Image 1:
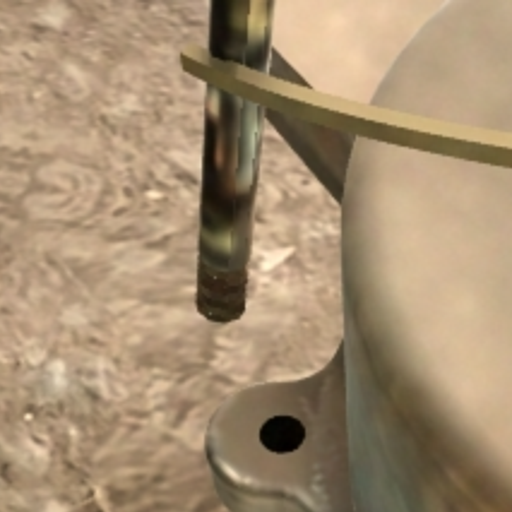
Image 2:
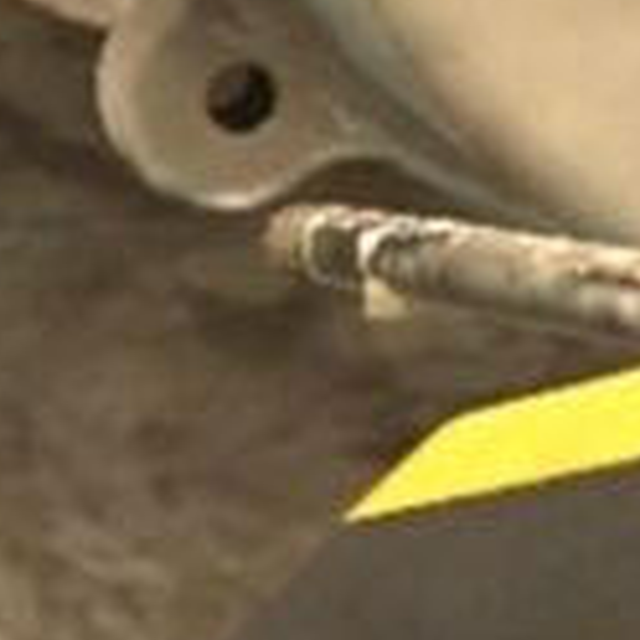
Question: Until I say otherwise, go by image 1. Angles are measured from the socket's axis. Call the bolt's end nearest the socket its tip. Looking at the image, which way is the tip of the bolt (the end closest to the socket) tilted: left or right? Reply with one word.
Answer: left
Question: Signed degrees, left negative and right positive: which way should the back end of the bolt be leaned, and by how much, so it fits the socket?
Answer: -11.3°
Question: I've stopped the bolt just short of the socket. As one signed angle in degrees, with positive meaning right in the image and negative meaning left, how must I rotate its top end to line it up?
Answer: -11.3°
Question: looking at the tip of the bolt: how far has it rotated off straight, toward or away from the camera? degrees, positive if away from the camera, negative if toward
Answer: -4.9°
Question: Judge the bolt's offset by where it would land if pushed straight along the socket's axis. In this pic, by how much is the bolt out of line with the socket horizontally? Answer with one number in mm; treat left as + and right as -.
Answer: +4 mm
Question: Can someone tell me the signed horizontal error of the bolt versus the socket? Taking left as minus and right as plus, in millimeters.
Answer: -4 mm
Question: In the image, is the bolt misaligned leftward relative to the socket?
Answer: Yes
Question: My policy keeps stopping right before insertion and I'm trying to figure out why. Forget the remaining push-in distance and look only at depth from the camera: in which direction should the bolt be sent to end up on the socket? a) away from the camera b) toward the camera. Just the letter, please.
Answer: a
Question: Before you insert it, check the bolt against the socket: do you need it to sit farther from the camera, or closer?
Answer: Farther
